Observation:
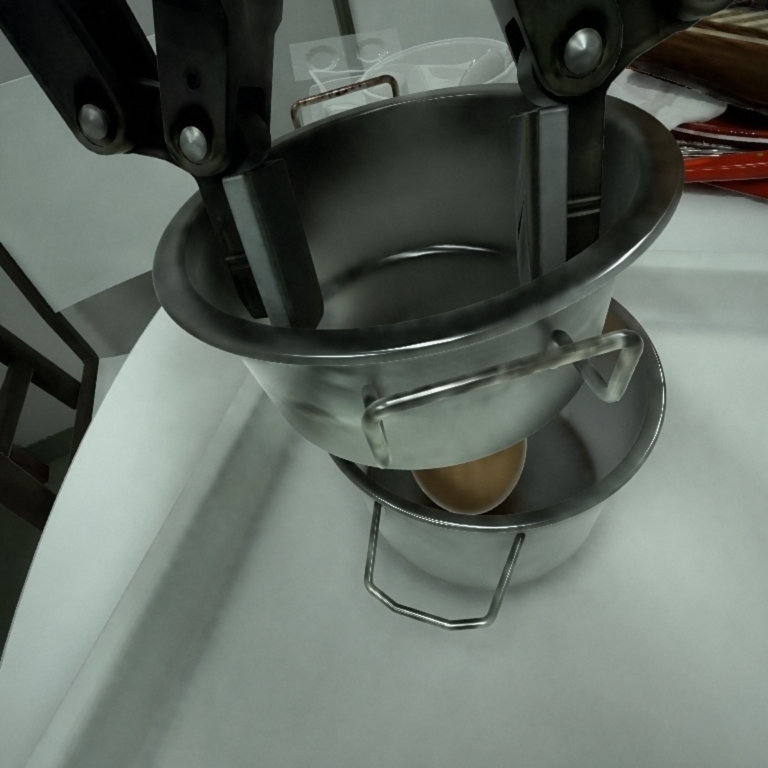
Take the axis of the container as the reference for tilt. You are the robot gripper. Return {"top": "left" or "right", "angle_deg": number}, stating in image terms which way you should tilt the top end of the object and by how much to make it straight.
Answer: {"top": "right", "angle_deg": 3}
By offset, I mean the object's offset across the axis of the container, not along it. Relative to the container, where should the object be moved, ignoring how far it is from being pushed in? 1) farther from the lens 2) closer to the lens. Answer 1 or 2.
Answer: 2
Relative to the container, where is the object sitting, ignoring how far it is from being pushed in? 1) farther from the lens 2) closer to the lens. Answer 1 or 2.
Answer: 1
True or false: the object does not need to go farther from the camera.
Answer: True
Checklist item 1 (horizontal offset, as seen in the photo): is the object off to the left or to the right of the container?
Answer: Left
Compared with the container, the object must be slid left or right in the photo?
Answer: Right
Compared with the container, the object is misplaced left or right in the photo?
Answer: Left
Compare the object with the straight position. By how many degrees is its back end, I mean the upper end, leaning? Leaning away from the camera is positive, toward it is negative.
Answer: +3°
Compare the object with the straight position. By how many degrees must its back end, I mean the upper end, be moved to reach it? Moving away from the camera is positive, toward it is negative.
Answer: -3°
